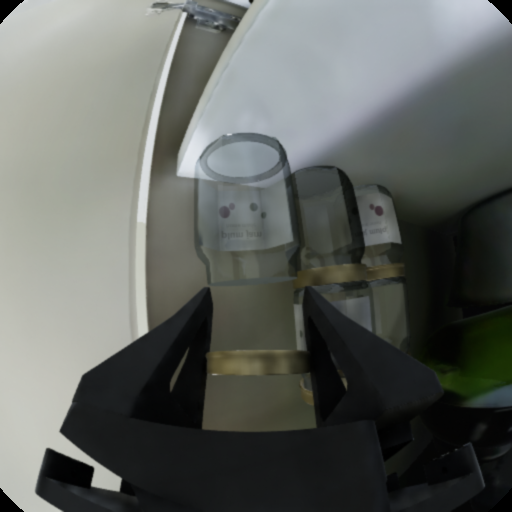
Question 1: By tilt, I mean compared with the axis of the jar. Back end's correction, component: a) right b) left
a
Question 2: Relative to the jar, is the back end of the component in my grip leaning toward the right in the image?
No
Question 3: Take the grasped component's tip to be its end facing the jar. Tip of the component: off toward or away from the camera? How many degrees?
Away, 18°
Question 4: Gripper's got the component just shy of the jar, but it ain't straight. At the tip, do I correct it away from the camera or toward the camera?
Toward
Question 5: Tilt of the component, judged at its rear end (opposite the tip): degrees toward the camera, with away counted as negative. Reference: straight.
18°
